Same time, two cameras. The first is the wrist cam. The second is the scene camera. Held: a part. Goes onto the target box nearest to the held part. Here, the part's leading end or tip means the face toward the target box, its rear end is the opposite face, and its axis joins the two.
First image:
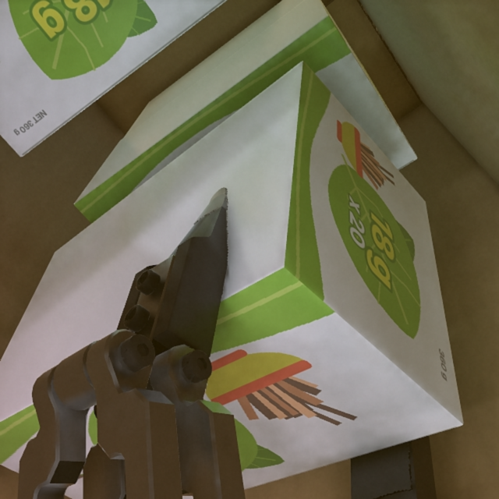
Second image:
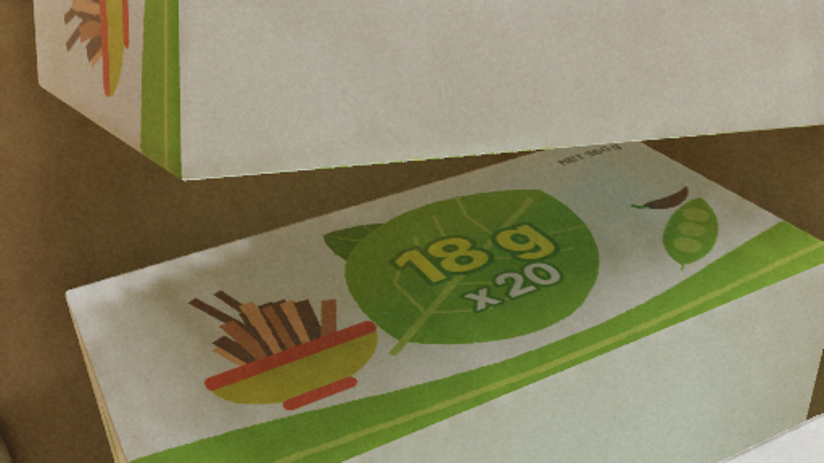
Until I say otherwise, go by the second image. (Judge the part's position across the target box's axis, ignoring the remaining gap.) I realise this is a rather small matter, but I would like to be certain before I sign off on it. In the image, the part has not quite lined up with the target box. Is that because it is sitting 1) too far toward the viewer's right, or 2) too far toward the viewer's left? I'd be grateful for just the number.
1
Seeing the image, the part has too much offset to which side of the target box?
The right
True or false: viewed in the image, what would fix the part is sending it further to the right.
False
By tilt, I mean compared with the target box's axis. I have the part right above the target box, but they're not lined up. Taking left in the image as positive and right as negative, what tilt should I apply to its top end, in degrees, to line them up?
5°
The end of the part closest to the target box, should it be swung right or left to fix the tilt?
It should be swung right.
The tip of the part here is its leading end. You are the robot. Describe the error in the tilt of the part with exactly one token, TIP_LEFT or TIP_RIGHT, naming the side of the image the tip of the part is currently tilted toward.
TIP_LEFT
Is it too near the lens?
No
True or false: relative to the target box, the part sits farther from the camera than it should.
True
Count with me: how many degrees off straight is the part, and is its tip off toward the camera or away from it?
14 degrees, toward the camera.
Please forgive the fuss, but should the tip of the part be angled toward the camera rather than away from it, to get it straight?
No
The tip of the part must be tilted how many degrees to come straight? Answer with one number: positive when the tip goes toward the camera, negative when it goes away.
-14°
